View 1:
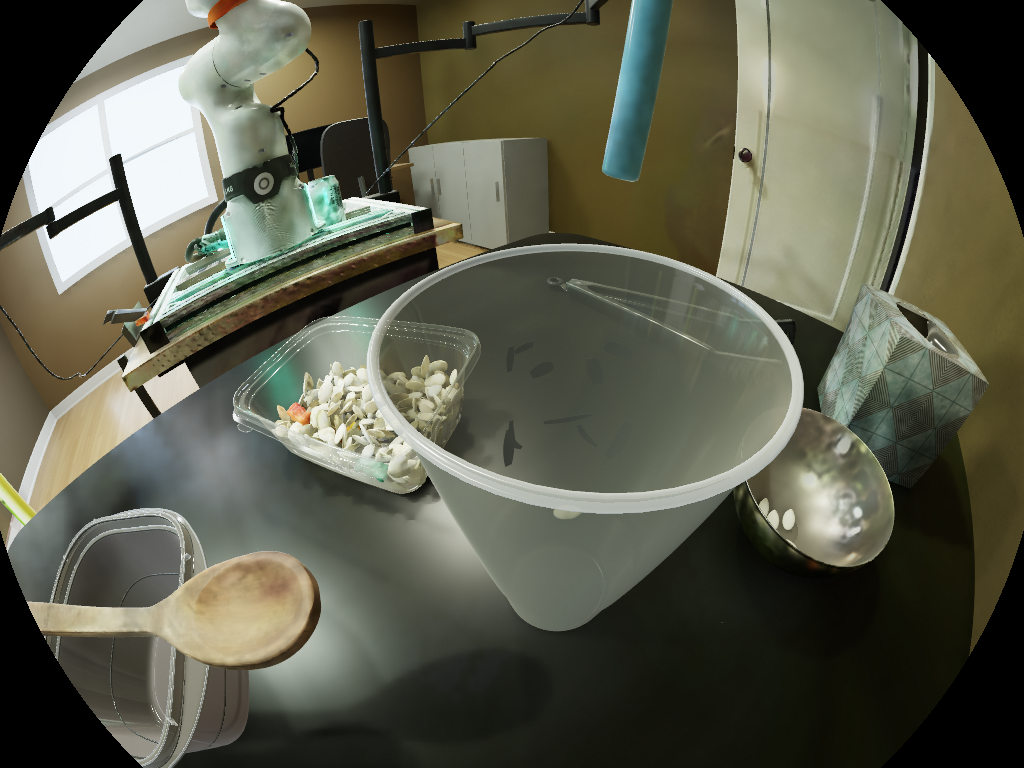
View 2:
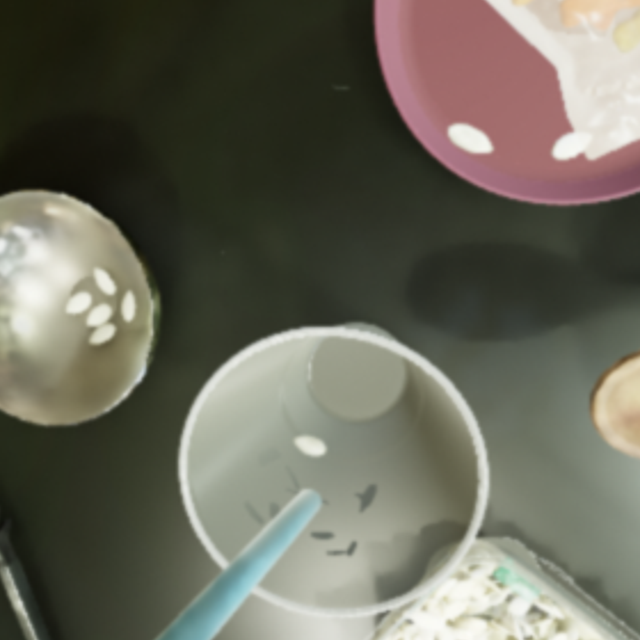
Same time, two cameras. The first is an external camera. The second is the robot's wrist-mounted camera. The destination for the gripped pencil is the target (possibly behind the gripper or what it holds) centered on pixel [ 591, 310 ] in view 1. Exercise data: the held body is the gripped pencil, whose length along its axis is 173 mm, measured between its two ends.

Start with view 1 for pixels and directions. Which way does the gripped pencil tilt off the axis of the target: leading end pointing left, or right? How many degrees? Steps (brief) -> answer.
Leading end at (619, 178)
20 mm back along its center line: (640, 74)
If it were straight, that would be at (620, 70)
The difference has a component of 19.7 px right
At about 5.97 px/mm, that's 19.7 / 5.97 = 3.3 mm
Its rear end leans asin(3.3 / 20) = 9° that way, so its leading end points left
=> left, 9 deg
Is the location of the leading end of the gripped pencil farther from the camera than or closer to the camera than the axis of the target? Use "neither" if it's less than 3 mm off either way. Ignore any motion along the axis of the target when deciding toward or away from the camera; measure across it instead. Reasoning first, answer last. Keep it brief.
View 1: leading end at (619, 178), target at (591, 310)
View 2: leading end at (310, 500), target at (325, 480)
Let g be the gap along the axis, d the offset away from view 1's camera, and s the offset to the right in view 1
s ≈ 3.9 mm
In view 1 it looks 24.5 mm out along the axis: 0.88 g + 0.47 d - 0.01 s = 24.5
In view 2 it looks 6.4 mm out along the axis: 0.37 g + 0.88 d - 0.3 s = 6.4
Solving: g = 30.0 mm, d = -4.0 mm
=> closer
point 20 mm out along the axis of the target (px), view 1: (596, 223)
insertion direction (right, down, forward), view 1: [0.05, 0.77, 0.64]
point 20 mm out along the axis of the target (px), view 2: (318, 504)
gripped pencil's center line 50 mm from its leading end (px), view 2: (242, 575)
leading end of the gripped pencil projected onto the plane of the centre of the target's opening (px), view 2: (322, 463)
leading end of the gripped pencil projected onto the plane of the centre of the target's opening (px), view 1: (608, 321)
